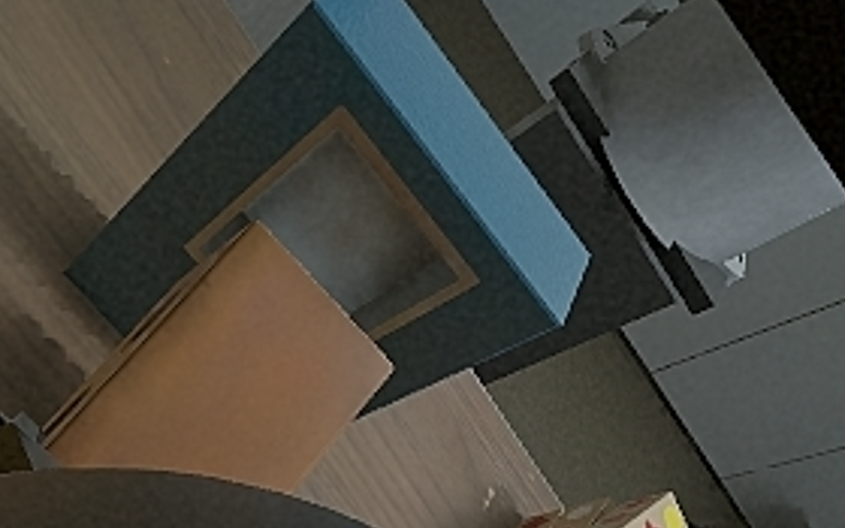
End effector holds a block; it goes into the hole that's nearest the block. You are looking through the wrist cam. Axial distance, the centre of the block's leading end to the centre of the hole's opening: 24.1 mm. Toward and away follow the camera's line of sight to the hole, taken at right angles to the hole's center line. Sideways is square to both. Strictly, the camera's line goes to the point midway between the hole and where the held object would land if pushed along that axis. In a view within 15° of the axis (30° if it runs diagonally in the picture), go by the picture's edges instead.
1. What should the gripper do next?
Swing the block's rear end 3° to the right and 24° toward the viewer, pivoting on its leading end. Then push it straight in.
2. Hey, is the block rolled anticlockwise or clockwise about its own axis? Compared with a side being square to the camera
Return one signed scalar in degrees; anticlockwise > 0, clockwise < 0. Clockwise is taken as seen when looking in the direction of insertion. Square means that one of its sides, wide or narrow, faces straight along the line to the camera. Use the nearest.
-10
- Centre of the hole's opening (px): (318, 263)
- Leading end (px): (278, 317)
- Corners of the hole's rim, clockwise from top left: (198, 248), (338, 125), (460, 279), (303, 369)
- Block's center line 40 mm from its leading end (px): (161, 450)
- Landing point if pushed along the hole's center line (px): (321, 262)
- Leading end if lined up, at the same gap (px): (275, 318)
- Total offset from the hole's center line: 0.1 cm
